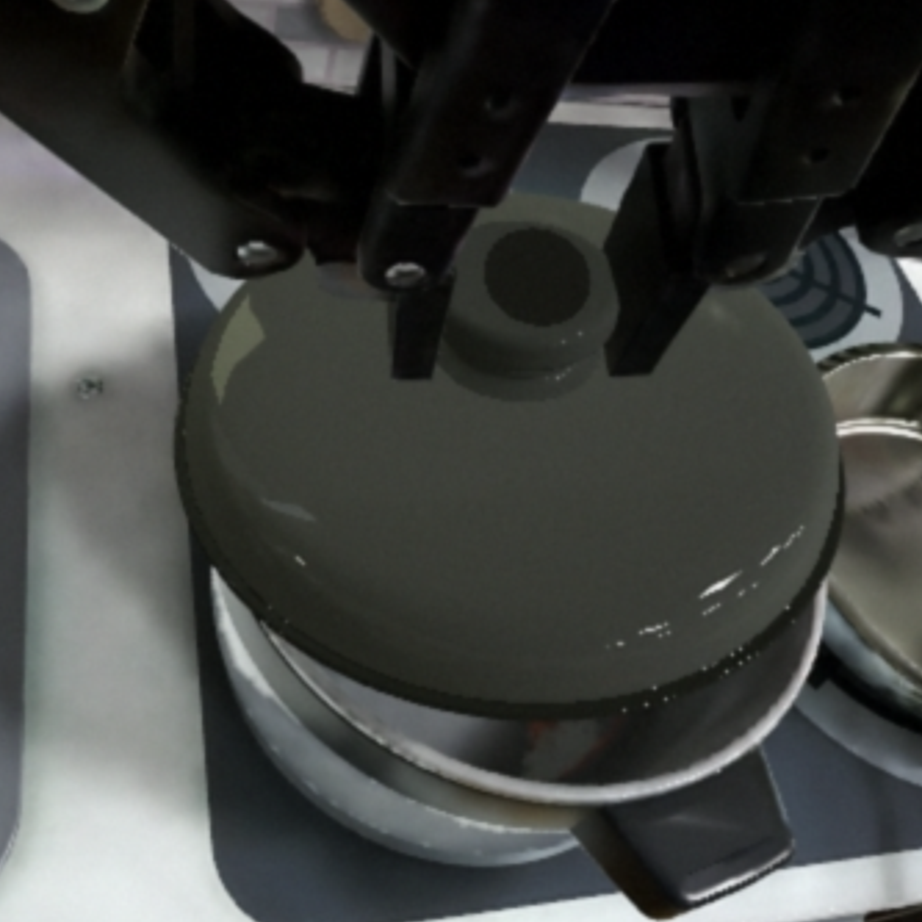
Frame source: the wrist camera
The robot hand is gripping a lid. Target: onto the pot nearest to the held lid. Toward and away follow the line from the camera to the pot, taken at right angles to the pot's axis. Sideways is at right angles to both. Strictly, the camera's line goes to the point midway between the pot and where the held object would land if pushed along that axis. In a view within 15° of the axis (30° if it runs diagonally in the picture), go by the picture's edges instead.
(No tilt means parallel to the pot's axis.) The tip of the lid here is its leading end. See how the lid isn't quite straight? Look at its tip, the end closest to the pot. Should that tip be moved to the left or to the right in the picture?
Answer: Left
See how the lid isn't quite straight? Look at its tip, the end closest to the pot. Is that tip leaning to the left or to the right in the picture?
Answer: Right
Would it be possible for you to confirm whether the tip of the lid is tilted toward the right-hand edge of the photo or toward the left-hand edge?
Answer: It is tilted toward the right-hand edge.
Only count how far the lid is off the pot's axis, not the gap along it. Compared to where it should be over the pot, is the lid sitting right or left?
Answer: left
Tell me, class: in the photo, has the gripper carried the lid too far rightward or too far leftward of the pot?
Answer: It has carried it too far leftward.
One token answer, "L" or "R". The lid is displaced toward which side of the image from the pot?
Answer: L
